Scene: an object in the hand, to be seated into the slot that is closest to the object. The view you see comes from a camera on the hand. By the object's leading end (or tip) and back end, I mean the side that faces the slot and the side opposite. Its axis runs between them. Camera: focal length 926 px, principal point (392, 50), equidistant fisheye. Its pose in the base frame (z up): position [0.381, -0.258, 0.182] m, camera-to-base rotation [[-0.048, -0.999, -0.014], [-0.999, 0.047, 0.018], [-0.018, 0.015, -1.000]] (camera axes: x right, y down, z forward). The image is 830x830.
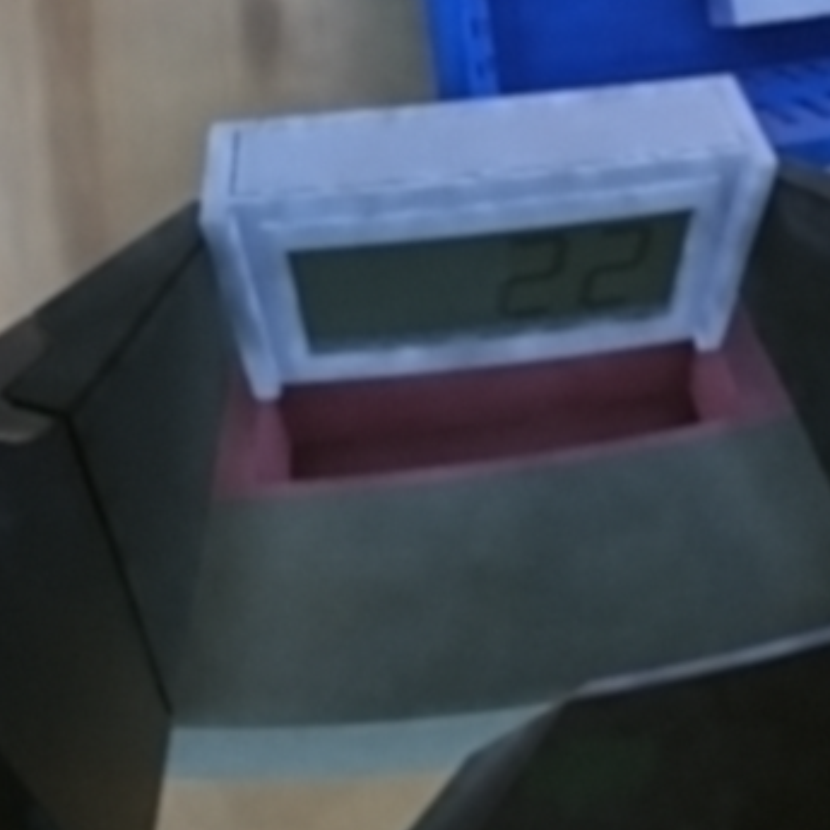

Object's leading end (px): (486, 333)
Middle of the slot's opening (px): (493, 396)
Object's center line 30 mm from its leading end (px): (488, 166)
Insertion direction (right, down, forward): [0.13, 0.84, 0.53]
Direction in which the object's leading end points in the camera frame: [0.06, 0.79, 0.60]
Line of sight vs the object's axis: 35 degrees
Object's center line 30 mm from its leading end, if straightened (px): (468, 151)
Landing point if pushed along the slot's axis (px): (490, 379)
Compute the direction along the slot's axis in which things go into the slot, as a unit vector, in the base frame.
[-0.85, -0.08, -0.52]
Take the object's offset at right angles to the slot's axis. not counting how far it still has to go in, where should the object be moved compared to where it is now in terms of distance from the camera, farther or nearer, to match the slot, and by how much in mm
nearer, 3.0 mm
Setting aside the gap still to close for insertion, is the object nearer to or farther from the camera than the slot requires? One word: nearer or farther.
farther
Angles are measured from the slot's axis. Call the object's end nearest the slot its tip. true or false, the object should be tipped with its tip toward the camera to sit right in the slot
true
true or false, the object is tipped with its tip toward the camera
false
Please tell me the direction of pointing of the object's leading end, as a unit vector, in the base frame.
[-0.80, -0.01, -0.59]
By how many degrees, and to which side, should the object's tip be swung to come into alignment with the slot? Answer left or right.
4 degrees, right
